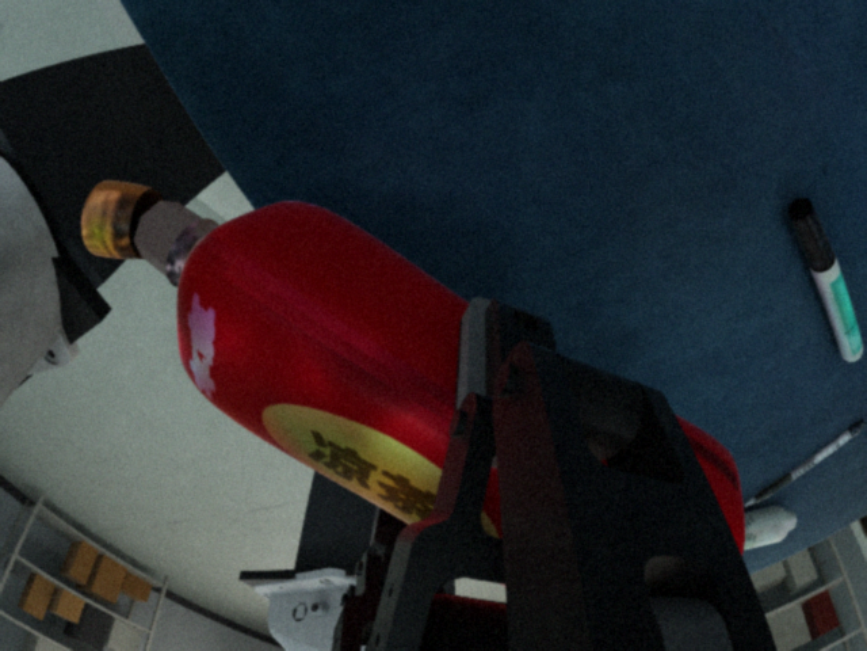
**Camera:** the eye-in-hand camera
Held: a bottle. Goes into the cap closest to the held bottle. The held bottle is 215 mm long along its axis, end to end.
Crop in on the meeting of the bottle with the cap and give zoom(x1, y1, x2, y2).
zoom(60, 120, 330, 390)
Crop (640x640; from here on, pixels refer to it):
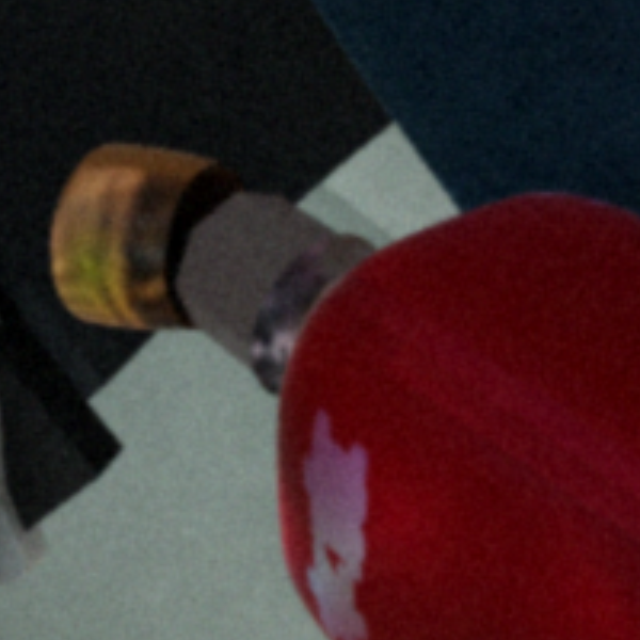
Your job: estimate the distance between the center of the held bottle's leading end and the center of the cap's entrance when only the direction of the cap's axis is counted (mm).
6.3
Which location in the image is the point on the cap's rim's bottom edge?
x=196, y=326
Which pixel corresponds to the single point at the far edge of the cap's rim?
x=245, y=252
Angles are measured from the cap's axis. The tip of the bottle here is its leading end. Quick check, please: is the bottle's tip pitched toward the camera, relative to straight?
No
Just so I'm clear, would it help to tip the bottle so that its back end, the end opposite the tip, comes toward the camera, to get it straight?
No
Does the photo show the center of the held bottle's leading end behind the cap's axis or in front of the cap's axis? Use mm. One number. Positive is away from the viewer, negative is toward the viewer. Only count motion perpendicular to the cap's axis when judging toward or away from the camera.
-0.7
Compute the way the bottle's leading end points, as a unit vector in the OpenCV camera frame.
[-0.85, -0.51, 0.13]
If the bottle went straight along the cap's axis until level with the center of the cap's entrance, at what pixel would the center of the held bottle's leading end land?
x=205, y=255
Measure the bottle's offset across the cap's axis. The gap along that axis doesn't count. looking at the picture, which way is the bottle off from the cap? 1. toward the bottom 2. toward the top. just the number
1
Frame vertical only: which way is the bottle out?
Toward the bottom
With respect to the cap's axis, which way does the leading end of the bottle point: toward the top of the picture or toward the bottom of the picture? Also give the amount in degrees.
18.3° up
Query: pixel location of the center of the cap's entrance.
x=208, y=247
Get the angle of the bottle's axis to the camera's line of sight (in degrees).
46.1
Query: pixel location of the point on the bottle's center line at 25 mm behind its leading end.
x=329, y=327
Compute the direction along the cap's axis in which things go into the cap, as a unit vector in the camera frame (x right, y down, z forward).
[-0.98, -0.18, -0.12]
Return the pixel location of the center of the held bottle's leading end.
x=235, y=259
